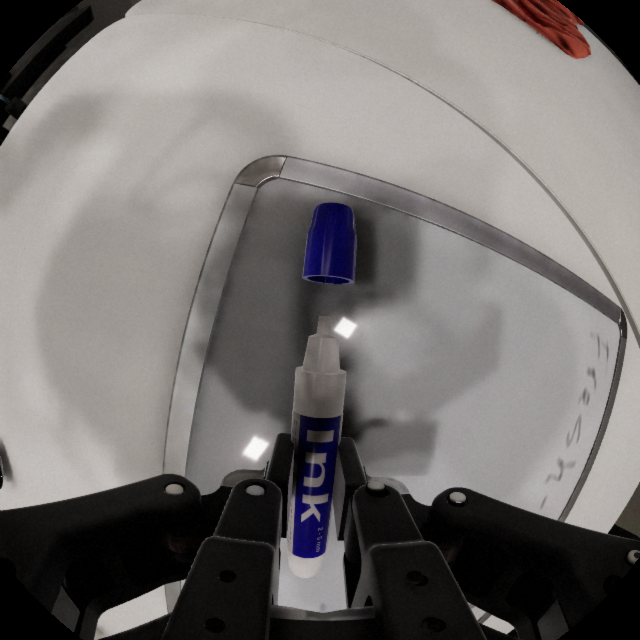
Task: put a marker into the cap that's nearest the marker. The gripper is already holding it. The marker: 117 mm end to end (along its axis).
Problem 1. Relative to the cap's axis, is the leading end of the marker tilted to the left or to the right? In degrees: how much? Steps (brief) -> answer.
Leading end at (325, 316)
50 mm back along its center line: (314, 453)
If it were straight, that would be at (312, 452)
The difference has a component of 1.4 px to the right
At about 2.73 px/mm, that's 1.4 / 2.73 = 0.5 mm
Its back end leans asin(0.5 / 50) = 1° that way, so its leading end points to the left
=> Left, 1°
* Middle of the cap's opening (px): (328, 280)
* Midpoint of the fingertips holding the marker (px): (313, 456)
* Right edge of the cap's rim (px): (349, 281)
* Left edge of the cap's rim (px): (307, 278)
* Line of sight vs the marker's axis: 87°
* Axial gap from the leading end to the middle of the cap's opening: 12.9 mm
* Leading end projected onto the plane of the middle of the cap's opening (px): (328, 278)
